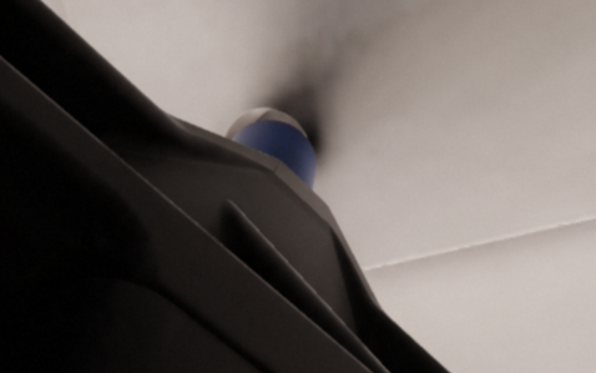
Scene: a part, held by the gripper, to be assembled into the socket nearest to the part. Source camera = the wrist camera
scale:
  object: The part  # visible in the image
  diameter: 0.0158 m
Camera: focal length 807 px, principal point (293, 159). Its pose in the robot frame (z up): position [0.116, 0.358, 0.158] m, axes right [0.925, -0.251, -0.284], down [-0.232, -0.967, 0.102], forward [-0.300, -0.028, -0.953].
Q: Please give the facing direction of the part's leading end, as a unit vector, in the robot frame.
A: [-0.12, 0.30, -0.95]

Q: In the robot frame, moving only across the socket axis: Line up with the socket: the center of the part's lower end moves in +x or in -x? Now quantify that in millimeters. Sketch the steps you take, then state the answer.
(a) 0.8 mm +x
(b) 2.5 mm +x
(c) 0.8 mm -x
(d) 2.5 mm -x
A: Move down in the image ≈ -1.6 mm, along [0.06, -1.00, 0.00]
Move away from the camera ≈ 2.4 mm, along [-1.00, -0.06, 0.00]
x: -1.6 × 0.06 + 2.4 × -1.0 = -2.5 mm
So: d

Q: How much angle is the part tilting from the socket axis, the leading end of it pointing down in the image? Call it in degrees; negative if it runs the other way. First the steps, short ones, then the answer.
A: Leading end at (271, 162)
10 mm back along its center line: (264, 184)
If it were straight, that would be at (252, 168)
The difference has a component of 18.6 px down in the image
At about 6.15 px/mm, that's 18.6 / 6.15 = 3.0 mm
Its tail end leans asin(3.0 / 10) = 17° that way, so its leading end points up in the image
So: -17

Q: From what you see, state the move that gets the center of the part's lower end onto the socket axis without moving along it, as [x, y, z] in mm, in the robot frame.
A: [-2.5, 1.4, 0.0]

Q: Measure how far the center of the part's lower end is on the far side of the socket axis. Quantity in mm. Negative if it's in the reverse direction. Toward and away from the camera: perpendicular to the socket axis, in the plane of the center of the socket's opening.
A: -2.4

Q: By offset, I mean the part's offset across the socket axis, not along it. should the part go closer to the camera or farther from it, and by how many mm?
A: farther from the camera, 2.4 mm

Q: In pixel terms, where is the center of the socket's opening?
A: (265, 154)

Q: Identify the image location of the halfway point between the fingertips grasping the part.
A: (247, 222)

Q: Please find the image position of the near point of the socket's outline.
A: (308, 141)

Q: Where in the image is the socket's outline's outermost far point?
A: (224, 168)

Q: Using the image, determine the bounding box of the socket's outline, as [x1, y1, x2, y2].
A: [222, 108, 310, 201]

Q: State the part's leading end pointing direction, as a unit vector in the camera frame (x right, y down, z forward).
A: [0.08, -0.36, 0.93]

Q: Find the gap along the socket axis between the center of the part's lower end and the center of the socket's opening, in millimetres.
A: 5.3 mm

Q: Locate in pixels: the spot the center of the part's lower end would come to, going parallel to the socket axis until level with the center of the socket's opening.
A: (280, 159)

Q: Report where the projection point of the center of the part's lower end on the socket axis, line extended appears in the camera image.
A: (256, 157)
